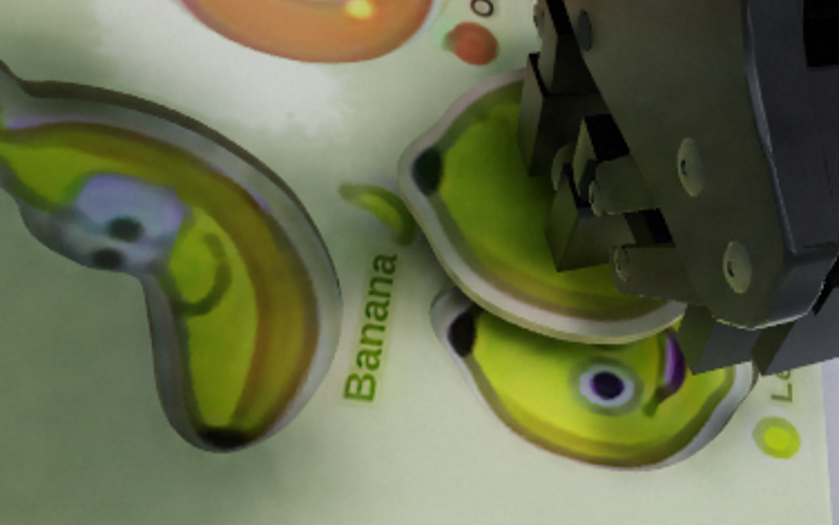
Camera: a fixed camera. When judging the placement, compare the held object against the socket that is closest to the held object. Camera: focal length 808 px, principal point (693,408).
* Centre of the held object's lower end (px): (581,207)
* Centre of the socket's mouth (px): (607,334)
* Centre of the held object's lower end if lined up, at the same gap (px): (625,303)
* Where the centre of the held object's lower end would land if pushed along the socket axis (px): (567,243)

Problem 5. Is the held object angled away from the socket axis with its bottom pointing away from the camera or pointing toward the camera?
Away

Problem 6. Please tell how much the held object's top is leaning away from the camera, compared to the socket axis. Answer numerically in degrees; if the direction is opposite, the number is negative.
-9

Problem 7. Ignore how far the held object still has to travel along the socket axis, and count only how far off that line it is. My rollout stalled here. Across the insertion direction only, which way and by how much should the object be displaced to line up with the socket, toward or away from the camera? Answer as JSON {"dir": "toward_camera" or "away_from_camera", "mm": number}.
{"dir": "toward_camera", "mm": 13.6}

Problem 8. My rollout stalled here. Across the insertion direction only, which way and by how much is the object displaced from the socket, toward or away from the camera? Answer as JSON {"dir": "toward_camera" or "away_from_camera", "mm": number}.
{"dir": "away_from_camera", "mm": 13.6}

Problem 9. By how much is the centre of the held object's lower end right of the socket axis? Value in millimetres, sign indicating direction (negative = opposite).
-13.2

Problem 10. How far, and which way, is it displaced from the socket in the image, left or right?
13.2 mm left
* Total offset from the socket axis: 19.0 mm
